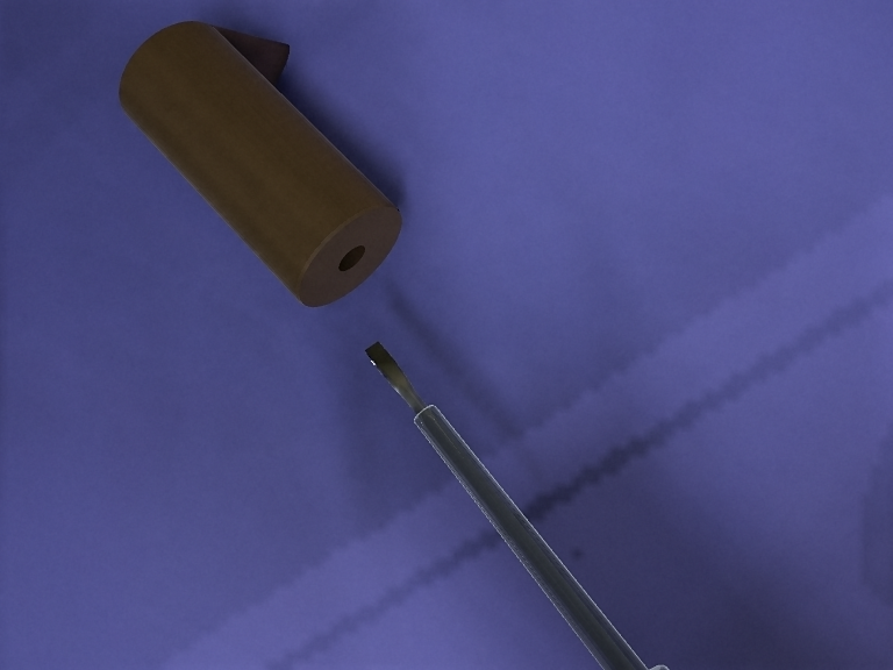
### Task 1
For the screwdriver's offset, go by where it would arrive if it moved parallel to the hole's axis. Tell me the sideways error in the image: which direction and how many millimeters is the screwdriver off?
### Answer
Left, 8 mm

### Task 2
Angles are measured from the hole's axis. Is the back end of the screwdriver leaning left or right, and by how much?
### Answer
Left, 4.8°

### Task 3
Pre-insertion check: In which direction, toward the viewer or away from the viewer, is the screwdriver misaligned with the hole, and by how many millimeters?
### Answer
Away from the viewer, 3 mm

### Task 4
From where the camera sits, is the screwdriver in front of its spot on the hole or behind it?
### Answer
behind

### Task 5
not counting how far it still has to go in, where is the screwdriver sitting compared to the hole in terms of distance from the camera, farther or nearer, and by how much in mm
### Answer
farther, 3 mm
